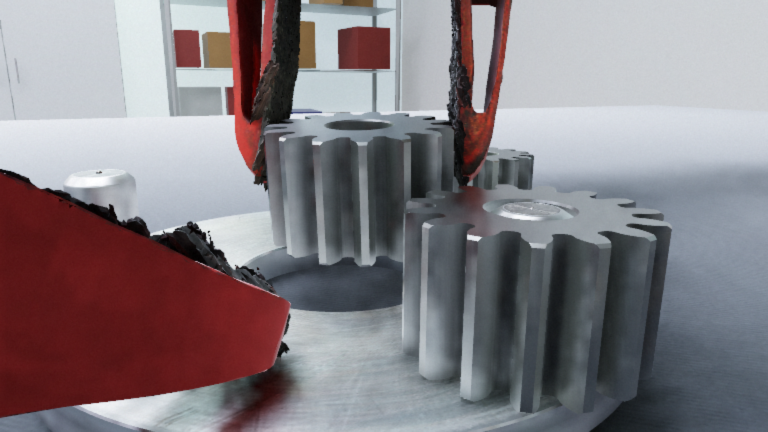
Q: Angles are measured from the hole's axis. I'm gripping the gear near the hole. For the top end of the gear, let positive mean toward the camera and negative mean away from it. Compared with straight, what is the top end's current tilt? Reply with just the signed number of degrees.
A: 4
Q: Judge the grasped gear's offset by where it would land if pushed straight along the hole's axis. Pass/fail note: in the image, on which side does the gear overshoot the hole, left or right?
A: Right
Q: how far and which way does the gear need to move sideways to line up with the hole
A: 4.7 mm left
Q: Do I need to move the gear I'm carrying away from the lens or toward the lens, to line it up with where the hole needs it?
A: I need to move it away from the lens.
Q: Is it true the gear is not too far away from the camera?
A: Yes
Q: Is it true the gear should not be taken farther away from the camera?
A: No
